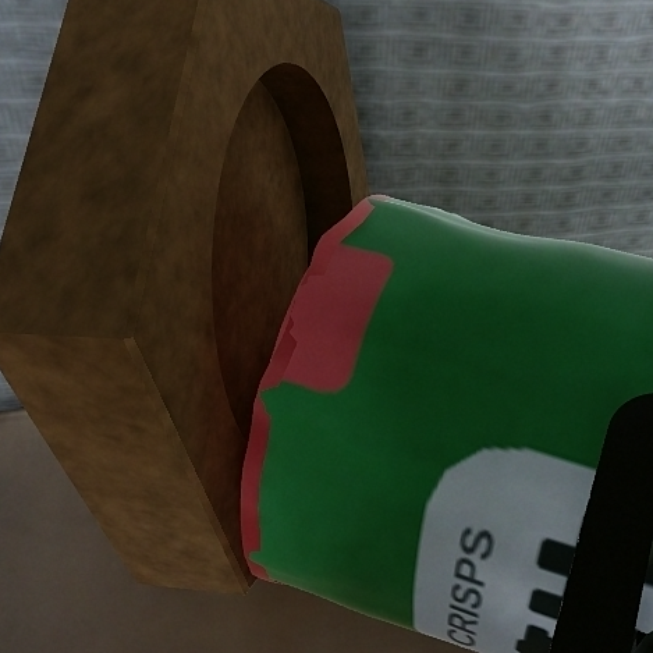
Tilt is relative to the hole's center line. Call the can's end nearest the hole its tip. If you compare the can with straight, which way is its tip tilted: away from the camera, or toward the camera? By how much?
Away from the camera, 2.5 degrees
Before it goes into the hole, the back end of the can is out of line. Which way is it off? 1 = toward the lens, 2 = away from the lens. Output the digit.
1
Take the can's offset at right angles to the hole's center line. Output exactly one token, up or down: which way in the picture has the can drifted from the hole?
down
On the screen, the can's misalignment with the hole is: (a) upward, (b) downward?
(b) downward
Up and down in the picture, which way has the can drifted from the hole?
Down
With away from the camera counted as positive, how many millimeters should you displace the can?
2.2 mm
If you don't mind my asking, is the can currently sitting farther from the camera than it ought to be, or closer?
closer
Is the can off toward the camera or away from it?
toward
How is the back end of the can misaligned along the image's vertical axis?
Tilted down
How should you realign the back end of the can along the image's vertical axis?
Tilt it up
